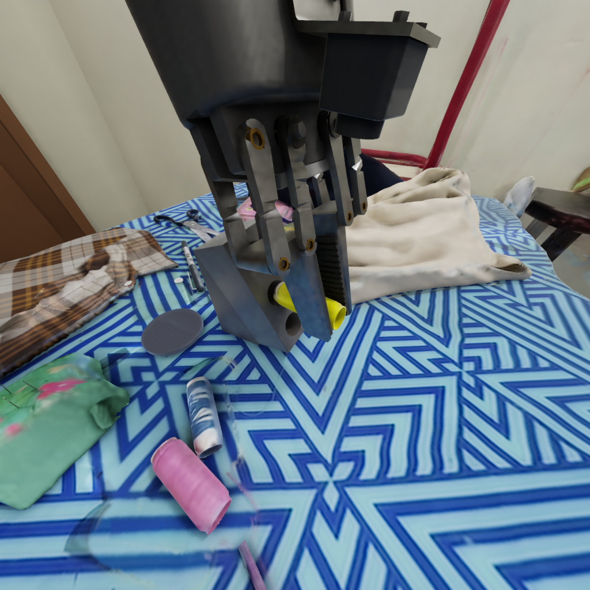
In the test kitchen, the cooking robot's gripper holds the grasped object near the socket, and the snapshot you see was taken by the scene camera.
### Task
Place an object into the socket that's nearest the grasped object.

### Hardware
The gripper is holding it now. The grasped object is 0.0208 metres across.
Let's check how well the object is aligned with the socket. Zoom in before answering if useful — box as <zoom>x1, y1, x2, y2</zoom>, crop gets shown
<zoom>240, 240, 360, 360</zoom>
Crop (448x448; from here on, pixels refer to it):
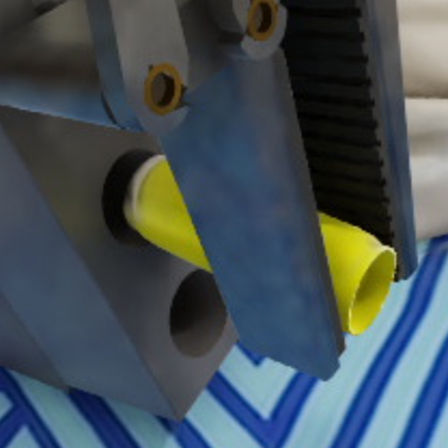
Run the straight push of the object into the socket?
No. Tilt the object's back end 16.2° up in the image and 6.2° closer to the camera, pivoting on its leading end. Shift the object 1.6 mm down in the image and 1.2 mm farther from the camera. Then push it straight in.
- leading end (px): [151, 192]
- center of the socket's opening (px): [139, 198]
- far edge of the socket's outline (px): [173, 201]
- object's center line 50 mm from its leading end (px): [339, 277]
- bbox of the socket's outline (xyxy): [101, 148, 173, 248]
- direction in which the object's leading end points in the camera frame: [-0.77, -0.34, 0.54]
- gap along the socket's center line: 5.0 mm
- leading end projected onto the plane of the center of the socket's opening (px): [136, 191]
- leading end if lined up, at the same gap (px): [154, 199]
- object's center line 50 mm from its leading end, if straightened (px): [341, 206]
